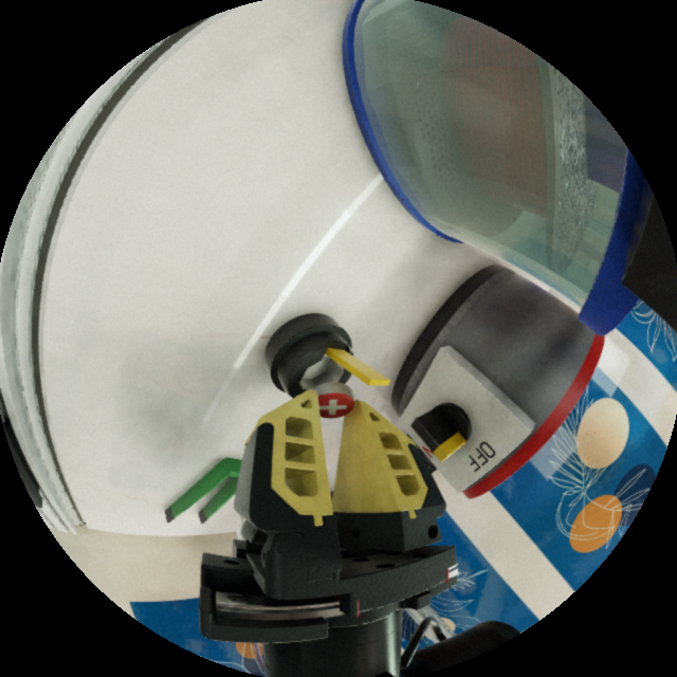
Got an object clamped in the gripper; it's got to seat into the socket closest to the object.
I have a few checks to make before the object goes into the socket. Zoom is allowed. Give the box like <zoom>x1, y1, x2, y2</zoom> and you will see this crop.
<zoom>260, 340, 380, 460</zoom>
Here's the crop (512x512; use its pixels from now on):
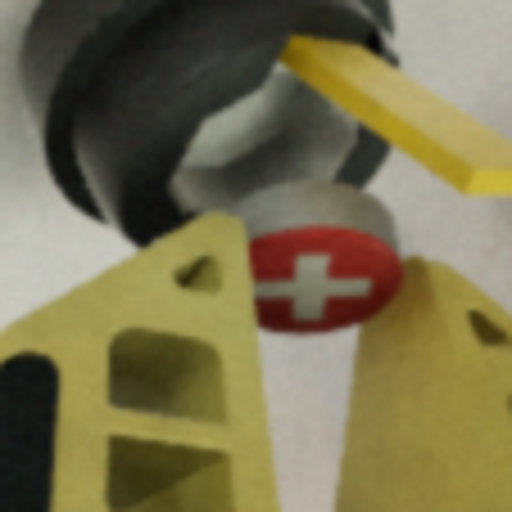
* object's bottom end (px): [305, 235]
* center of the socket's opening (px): [263, 171]
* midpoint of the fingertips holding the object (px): [313, 244]
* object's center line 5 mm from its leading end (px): [308, 268]
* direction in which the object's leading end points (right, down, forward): [-0.09, -0.64, 0.76]
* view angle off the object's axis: 54°
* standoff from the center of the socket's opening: 11.4 mm
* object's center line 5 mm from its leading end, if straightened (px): [325, 264]
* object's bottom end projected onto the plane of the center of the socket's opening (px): [264, 172]
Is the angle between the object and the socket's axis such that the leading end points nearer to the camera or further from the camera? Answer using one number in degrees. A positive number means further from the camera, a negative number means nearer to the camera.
8
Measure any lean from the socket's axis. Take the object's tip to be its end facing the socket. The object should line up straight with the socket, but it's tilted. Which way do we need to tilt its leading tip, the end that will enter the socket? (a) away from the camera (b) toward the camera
b
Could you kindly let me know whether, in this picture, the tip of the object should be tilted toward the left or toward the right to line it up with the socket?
The tip should be tilted toward the left.
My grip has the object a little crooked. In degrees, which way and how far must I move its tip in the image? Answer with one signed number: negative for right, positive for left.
23°
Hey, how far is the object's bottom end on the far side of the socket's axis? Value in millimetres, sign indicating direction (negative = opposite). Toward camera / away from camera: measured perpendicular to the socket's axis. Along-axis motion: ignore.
0.4
